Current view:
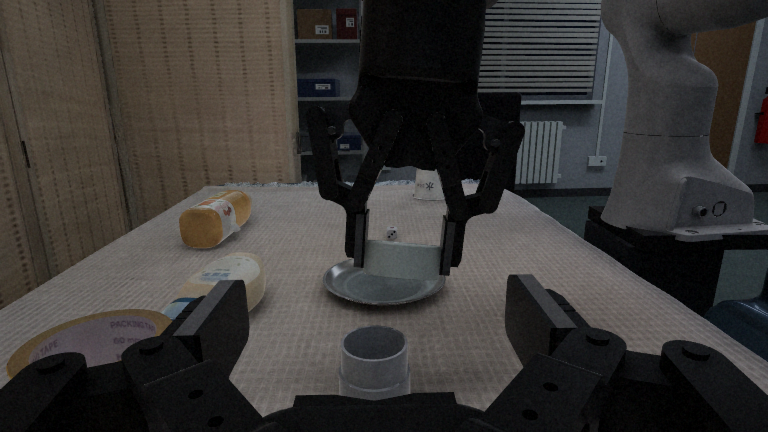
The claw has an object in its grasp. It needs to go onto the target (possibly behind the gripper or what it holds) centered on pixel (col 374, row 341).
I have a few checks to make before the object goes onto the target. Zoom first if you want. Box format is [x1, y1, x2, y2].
[310, 200, 520, 410]
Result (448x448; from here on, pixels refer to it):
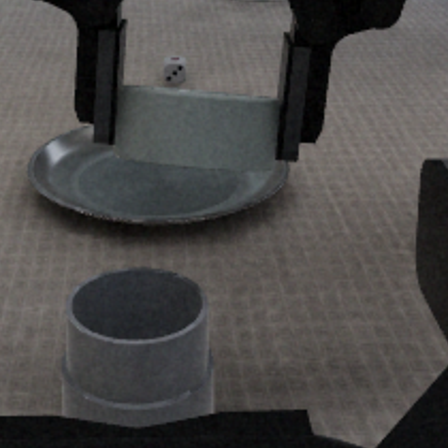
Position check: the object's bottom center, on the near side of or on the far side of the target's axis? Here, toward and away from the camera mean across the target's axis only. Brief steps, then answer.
Bottom at (193, 160), target at (136, 302)
Gap along the axis ≈ 41.5 mm
Pushed straight on, it lands at (193, 277)
Its miss has a component of 24.9 px to the far side
Scale that way ≈ 1.62 px/mm
Offset = 24.9 / 1.62 = 15.4 mm
Answer: Far side
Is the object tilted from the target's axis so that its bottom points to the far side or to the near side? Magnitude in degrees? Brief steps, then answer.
If it were straight, the object would be seen about 67° from end-on
It's seen about 85° from end-on
Its upper end leans 85 - 67 = 18° to the far side, so its bottom points to the near side
Answer: Near side, 18°
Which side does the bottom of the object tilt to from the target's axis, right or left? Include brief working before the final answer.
Bottom at (193, 160)
20 mm back along its center line: (199, 98)
If it were straight, that would be at (194, 101)
The difference has a component of 5.8 px right
At about 3.16 px/mm, that's 5.8 / 3.16 = 1.8 mm
Its upper end leans asin(1.8 / 20) = 5° that way, so its bottom points left
Answer: Left
